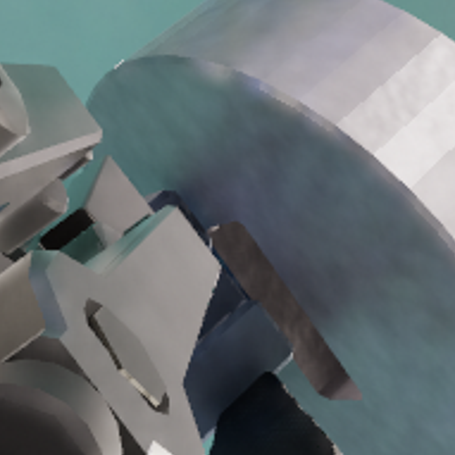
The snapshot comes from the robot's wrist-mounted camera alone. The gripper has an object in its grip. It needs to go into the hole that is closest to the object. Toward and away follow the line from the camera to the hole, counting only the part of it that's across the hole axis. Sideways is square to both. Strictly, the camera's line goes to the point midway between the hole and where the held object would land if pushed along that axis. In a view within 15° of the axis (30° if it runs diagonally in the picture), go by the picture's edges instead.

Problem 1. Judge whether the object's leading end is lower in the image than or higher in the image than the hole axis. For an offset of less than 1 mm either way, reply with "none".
Higher

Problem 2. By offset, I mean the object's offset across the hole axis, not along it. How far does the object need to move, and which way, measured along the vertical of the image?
9.8 mm toward the bottom

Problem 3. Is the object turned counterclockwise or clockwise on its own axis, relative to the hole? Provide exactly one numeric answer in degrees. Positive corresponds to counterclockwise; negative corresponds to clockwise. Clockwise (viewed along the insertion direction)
1.2

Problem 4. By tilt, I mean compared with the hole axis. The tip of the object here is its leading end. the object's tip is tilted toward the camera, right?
yes

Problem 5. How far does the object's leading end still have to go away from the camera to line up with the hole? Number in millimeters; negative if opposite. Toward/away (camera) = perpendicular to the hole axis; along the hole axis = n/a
-2.7

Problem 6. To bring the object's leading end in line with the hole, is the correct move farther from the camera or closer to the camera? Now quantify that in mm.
Closer, 2.7 mm
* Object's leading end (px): (224, 271)
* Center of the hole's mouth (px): (282, 313)
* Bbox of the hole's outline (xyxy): [201, 219, 365, 399]
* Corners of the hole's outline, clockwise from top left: (201, 230), (239, 219), (365, 399), (321, 399)
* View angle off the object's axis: 70.5°
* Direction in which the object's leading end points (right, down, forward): [0.72, -0.62, 0.31]

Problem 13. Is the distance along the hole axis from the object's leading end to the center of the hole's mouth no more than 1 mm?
Yes
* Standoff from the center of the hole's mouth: 0.9 mm
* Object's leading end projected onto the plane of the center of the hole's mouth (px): (228, 267)
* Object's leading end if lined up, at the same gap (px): (278, 317)
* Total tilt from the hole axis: 7.0°
